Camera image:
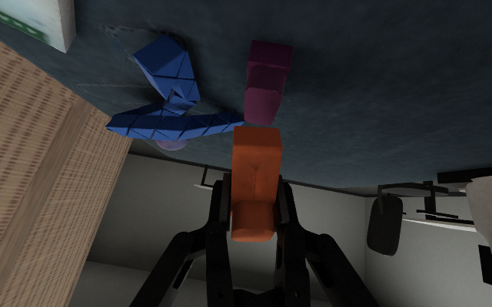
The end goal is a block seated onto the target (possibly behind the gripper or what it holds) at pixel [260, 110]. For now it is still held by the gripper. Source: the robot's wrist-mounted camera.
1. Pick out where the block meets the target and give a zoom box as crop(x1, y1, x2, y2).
crop(140, 50, 340, 250)
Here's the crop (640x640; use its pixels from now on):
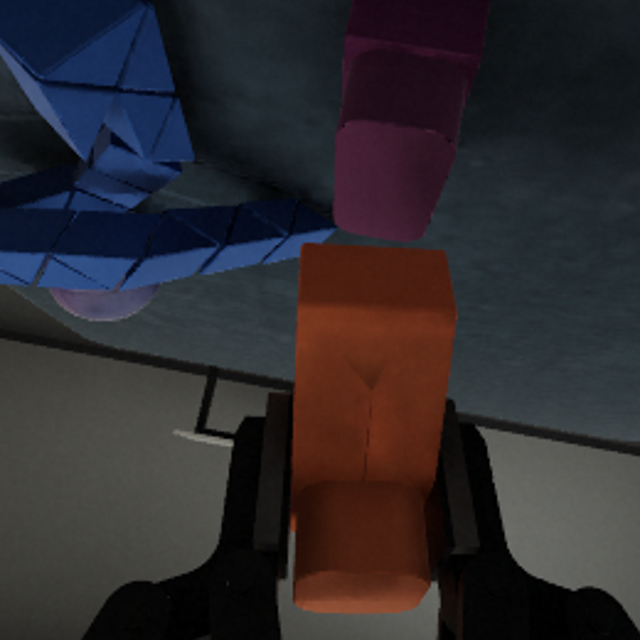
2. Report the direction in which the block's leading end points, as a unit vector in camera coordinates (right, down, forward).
[0.00, -0.76, 0.65]
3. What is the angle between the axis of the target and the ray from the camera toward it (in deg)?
62 deg
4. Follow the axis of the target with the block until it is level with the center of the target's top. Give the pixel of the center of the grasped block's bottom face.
(384, 196)
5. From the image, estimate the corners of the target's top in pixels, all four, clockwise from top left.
(334, 114), (466, 136), (421, 246), (331, 231)
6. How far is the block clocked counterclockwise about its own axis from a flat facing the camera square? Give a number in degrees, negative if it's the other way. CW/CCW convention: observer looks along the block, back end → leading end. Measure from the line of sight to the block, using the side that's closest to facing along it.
-7
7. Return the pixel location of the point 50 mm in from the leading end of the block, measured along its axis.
(366, 535)
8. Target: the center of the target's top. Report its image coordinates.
(385, 192)
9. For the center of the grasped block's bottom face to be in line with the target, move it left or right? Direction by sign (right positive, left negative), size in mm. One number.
0
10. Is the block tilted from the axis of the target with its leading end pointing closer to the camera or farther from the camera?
farther
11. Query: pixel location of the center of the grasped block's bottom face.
(359, 340)
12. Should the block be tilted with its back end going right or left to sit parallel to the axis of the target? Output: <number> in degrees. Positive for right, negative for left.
-9
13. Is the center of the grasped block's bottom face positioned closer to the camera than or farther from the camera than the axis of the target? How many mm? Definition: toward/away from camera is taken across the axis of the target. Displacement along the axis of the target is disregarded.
farther, 2 mm
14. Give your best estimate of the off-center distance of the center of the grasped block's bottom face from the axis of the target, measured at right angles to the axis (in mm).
2 mm
